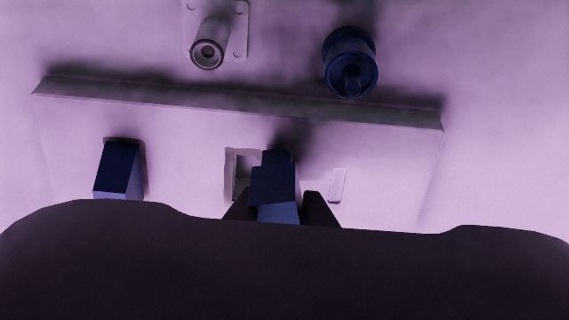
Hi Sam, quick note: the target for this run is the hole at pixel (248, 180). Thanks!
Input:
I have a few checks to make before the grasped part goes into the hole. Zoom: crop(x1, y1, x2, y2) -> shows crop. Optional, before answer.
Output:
crop(160, 120, 340, 300)
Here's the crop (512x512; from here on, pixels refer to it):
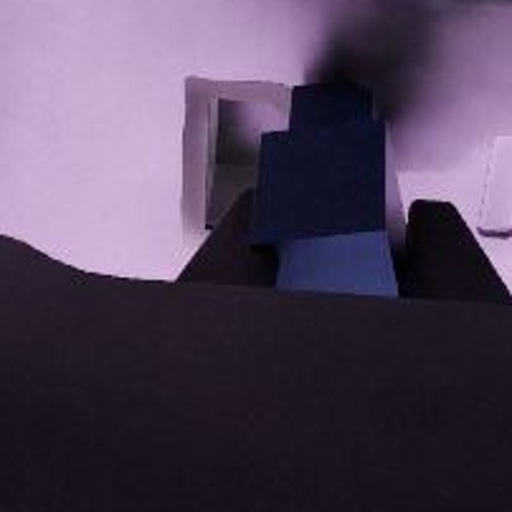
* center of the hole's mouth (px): (252, 170)
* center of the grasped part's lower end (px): (344, 145)
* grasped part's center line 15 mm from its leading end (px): (340, 239)
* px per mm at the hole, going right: 9.3
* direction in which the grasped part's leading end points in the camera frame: [0.02, -0.59, 0.81]
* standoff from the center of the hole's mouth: 2.0 mm
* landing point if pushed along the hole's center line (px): (345, 133)
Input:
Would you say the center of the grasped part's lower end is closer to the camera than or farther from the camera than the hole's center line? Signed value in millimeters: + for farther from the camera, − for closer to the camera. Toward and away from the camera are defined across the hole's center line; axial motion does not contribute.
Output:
-6.3
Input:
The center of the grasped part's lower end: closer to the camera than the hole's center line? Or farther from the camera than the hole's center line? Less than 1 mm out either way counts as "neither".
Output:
closer
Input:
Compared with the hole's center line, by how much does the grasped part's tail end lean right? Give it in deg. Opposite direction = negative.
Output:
1
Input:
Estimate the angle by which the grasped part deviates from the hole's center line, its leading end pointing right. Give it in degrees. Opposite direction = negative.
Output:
-1
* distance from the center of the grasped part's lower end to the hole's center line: 11.3 mm
